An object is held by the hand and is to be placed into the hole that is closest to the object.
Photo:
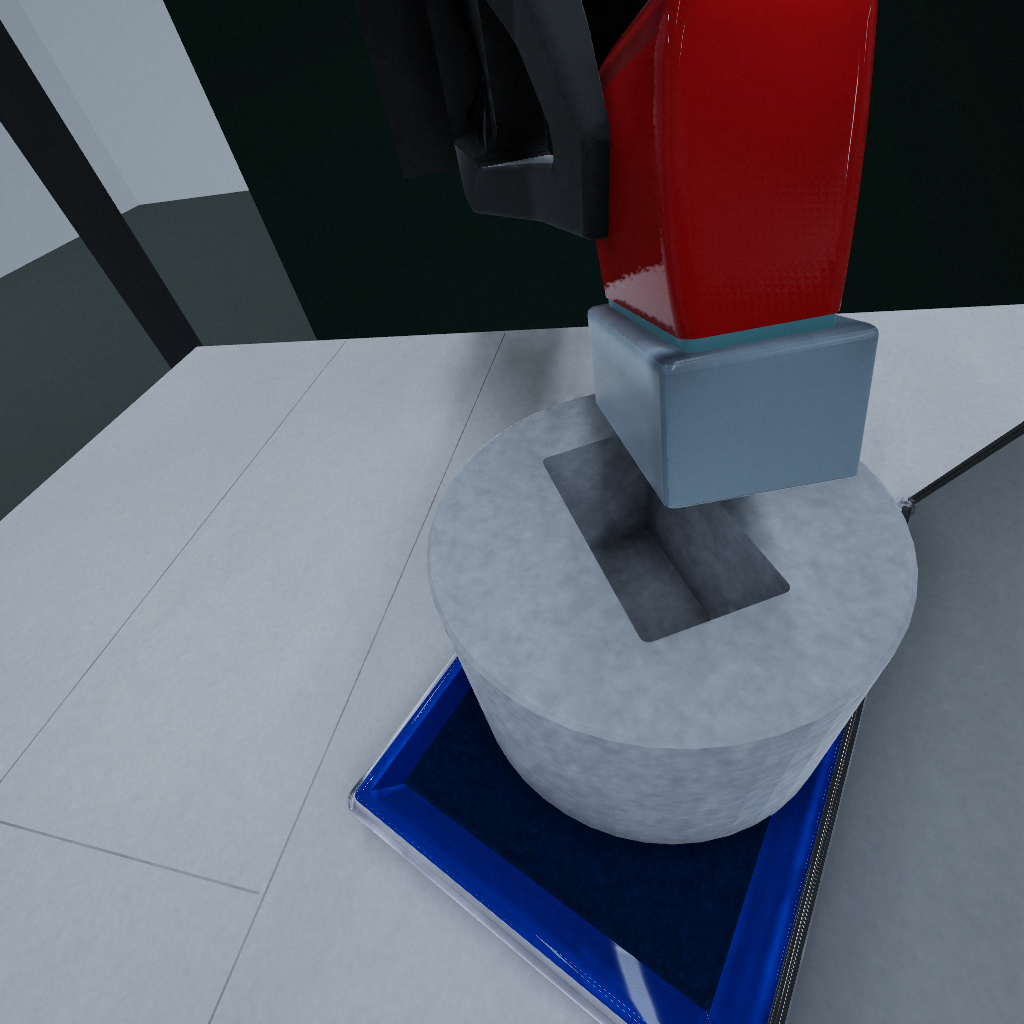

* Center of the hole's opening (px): (647, 514)
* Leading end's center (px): (696, 430)
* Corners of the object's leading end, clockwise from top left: (594, 402), (715, 380), (862, 477), (666, 511)
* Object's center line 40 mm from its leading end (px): (695, 123)
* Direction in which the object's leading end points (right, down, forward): [0.17, 0.86, 0.48]
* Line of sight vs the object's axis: 67.9°
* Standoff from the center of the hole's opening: 16 mm
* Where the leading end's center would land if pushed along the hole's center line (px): (689, 501)
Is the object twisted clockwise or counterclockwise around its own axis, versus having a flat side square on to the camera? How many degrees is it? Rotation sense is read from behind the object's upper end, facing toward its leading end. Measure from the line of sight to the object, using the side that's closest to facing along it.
Counterclockwise, 19.8°
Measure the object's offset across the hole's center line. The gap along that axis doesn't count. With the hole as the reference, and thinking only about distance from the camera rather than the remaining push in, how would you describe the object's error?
Further from the camera than the target
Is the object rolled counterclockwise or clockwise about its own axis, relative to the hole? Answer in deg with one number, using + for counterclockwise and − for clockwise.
-10.8
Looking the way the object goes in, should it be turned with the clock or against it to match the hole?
Against it
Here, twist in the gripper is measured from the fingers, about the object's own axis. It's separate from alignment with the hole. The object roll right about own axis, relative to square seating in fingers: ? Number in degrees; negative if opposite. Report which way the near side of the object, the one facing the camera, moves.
2.6
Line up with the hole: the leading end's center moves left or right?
Left
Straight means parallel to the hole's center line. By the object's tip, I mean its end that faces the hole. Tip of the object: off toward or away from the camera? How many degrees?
Toward, 16.1°
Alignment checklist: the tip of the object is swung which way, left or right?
right
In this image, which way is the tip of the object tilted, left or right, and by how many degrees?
Right, 4.9 degrees
